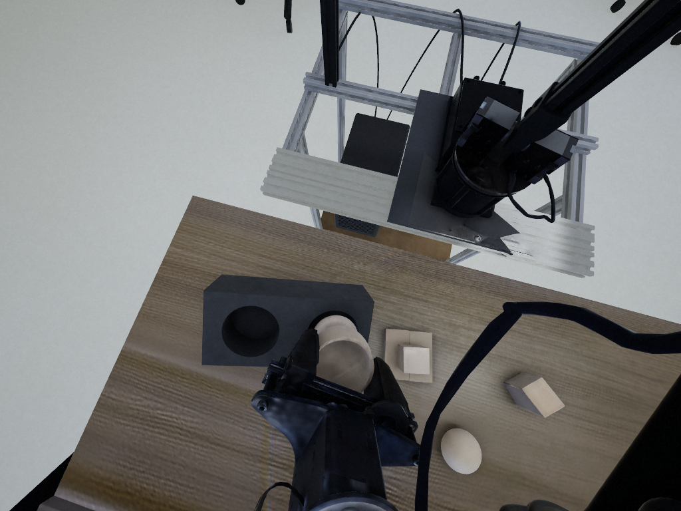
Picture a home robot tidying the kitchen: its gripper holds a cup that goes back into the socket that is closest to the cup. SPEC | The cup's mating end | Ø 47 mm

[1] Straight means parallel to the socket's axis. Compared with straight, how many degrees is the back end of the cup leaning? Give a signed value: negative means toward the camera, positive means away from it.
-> -7°
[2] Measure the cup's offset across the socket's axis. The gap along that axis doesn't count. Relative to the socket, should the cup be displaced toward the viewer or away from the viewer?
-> Away from the viewer
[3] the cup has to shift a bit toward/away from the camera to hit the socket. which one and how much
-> away, 5.5 mm
